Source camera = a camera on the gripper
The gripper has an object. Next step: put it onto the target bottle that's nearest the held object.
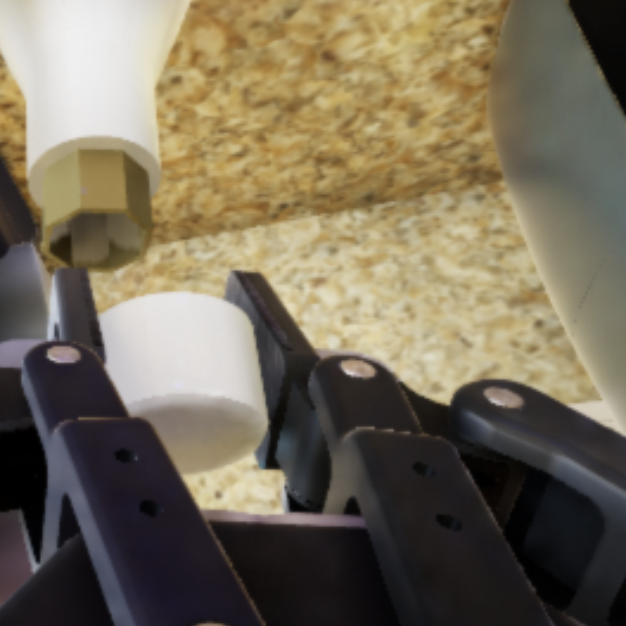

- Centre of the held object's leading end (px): [166, 343]
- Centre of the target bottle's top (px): [96, 242]
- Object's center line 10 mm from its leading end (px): [171, 390]
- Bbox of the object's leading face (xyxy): [82, 292, 254, 386]
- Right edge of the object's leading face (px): [253, 337]
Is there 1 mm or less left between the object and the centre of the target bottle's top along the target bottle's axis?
No
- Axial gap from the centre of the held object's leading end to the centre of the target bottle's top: 34.8 mm
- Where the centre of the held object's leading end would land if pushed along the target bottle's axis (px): [152, 195]
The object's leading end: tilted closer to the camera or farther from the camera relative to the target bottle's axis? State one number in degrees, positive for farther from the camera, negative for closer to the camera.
4
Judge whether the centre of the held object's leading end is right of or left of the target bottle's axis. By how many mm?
12.3 mm right
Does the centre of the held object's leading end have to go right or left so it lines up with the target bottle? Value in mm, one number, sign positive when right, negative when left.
-12.3
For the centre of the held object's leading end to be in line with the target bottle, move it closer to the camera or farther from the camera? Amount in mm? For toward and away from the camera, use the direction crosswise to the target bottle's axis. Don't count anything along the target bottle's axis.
14.2 mm farther
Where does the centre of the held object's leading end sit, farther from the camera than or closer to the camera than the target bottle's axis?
Closer
